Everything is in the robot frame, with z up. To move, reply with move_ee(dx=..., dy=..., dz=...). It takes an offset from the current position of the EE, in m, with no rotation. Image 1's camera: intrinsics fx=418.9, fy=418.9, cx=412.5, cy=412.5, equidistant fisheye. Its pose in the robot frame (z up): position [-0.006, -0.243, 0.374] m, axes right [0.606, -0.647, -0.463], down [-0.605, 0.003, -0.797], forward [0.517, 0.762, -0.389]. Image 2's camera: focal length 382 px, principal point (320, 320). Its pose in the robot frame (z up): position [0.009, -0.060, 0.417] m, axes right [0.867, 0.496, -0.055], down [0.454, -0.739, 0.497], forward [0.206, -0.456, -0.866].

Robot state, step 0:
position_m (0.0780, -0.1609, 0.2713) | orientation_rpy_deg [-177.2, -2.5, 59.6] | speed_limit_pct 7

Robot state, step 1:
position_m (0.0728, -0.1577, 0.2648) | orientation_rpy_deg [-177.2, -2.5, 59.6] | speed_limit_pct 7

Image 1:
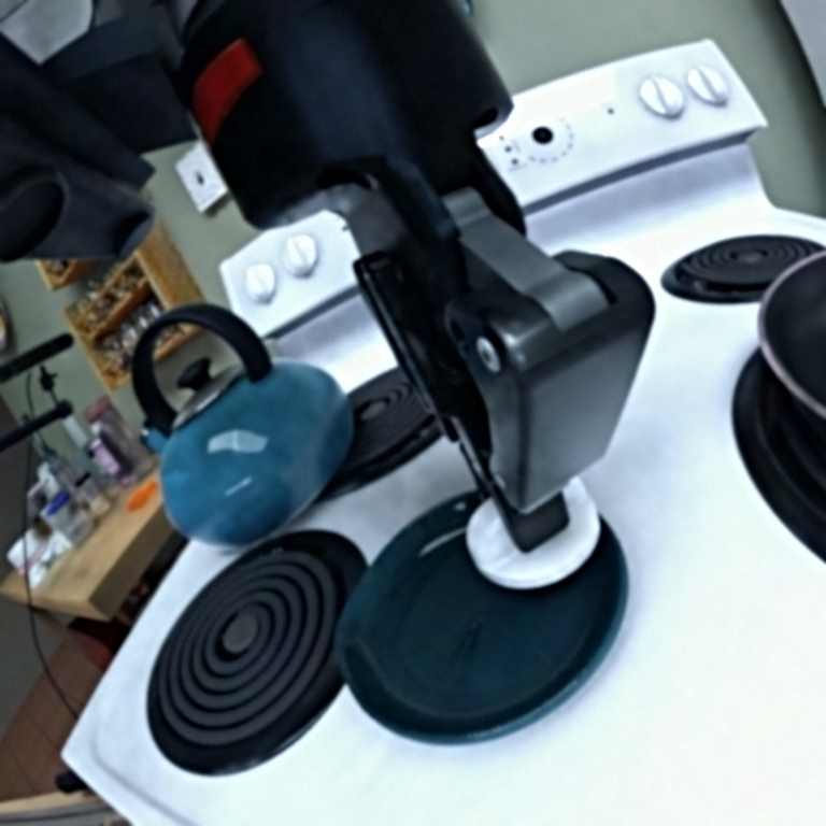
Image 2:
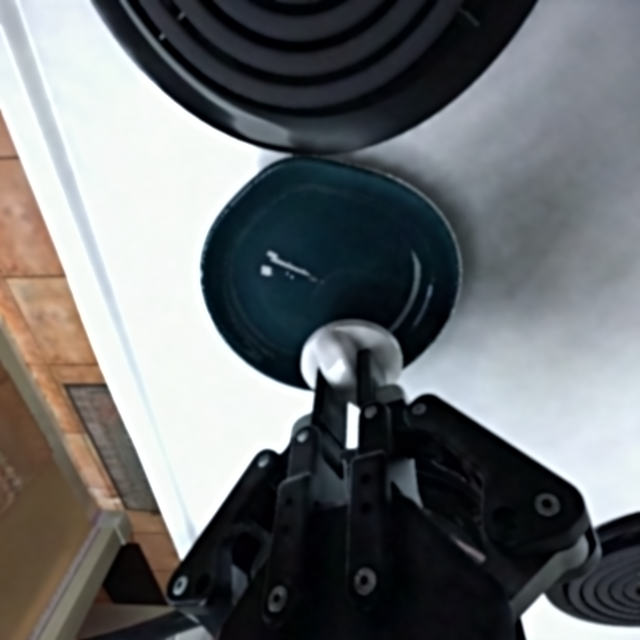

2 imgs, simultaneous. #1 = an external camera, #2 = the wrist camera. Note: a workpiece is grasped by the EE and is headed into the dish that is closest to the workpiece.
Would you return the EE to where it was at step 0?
move_ee(dx=0.0052, dy=-0.0032, dz=0.0065)
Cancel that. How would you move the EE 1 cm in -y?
move_ee(dx=0.0000, dy=-0.0100, dz=0.0000)
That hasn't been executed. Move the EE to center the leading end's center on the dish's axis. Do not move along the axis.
move_ee(dx=-0.0273, dy=0.0213, dz=0.0000)
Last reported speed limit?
7%
